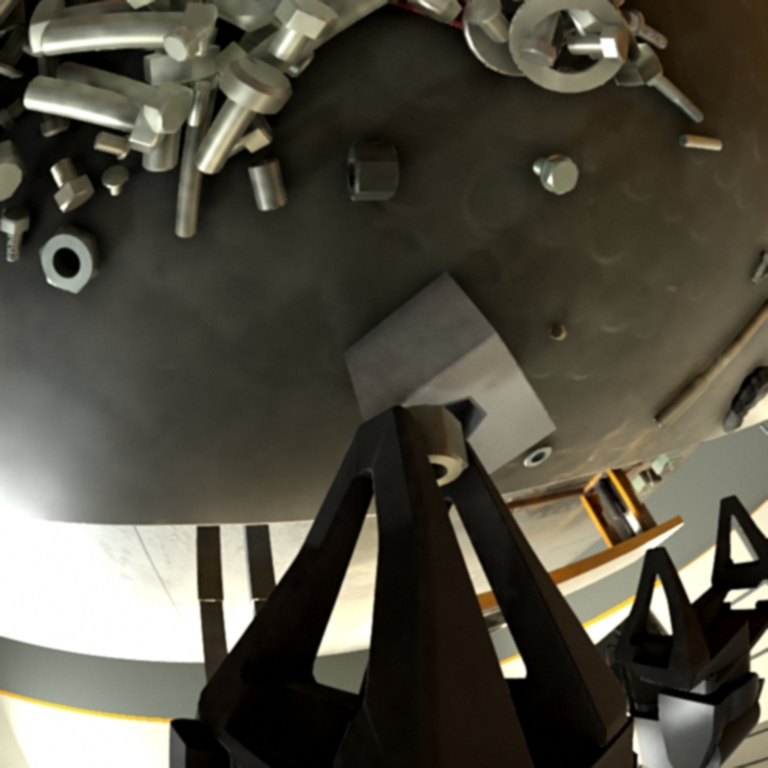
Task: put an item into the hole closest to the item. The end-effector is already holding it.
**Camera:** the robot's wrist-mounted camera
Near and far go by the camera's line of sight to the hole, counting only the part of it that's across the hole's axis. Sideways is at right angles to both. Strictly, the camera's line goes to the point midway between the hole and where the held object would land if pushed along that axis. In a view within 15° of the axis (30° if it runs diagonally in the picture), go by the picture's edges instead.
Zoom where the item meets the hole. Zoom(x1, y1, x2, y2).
zoom(240, 180, 560, 500)
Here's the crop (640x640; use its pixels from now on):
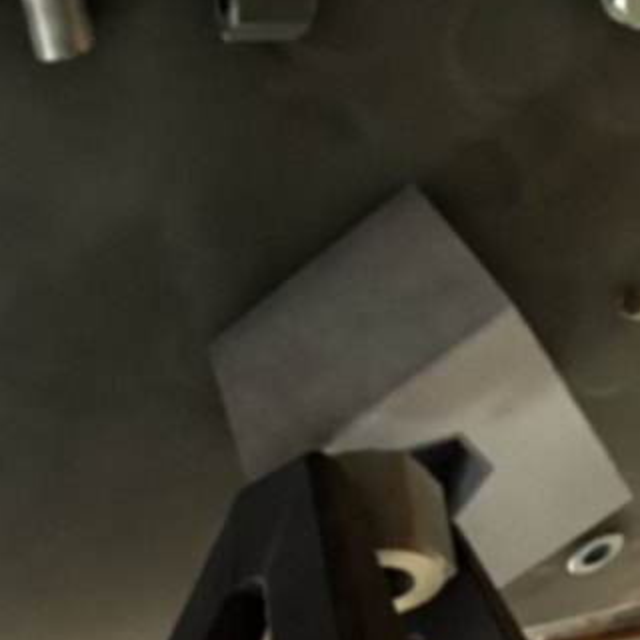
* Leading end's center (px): [360, 489]
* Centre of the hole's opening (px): [418, 492]
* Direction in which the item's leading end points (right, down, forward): [-0.04, -0.76, 0.64]
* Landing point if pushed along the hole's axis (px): [343, 449]

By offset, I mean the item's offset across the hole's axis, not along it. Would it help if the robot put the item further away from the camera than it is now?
Yes

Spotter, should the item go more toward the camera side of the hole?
No

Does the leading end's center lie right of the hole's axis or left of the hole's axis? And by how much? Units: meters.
Left, 0.0068 m

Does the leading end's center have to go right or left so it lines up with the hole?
Right

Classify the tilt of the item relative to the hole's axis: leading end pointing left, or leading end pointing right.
Right

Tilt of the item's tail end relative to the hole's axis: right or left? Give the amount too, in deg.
Left, 14°
